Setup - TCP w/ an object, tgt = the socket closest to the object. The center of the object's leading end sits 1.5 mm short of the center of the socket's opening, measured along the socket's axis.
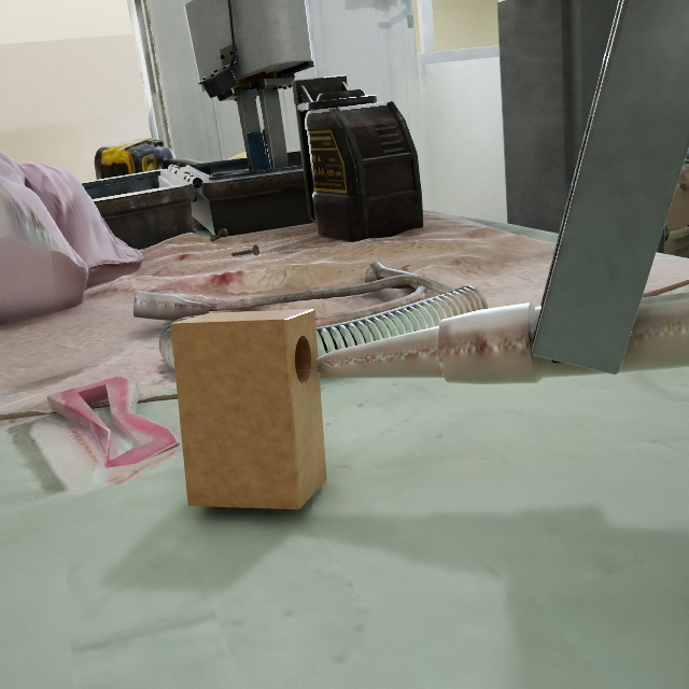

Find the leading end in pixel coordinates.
(319, 366)
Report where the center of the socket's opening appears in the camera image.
(303, 360)
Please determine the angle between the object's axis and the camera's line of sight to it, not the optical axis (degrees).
69
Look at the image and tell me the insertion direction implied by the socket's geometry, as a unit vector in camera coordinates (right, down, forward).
[-0.96, 0.03, 0.27]
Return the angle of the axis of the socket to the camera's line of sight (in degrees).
71
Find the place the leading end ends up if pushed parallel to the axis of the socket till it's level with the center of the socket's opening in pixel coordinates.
(314, 366)
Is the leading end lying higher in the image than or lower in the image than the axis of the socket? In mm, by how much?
2 mm lower
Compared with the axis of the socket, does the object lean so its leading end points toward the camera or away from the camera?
away
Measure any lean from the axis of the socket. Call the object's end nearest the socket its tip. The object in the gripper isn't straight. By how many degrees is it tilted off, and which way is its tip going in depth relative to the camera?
4°, tip away from the camera
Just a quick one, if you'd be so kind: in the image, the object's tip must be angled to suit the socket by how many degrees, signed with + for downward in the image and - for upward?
-5°
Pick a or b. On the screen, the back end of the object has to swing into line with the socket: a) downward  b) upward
a
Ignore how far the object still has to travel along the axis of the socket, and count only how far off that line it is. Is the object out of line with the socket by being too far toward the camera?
No
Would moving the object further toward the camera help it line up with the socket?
Yes
